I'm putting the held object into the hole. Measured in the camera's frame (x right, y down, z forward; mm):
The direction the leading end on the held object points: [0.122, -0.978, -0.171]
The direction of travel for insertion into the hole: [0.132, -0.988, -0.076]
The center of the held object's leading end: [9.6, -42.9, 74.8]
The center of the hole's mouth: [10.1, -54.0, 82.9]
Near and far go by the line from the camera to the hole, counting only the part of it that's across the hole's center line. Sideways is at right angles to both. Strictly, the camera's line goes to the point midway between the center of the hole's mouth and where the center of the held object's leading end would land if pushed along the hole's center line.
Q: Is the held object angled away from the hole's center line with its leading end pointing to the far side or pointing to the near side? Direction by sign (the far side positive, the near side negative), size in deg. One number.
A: -5
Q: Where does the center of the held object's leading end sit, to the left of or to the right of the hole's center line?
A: Right
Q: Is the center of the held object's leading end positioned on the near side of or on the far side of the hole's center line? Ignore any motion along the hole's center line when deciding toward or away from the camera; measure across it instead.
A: Near side
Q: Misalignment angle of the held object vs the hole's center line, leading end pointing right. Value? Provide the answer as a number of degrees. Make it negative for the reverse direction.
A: 0
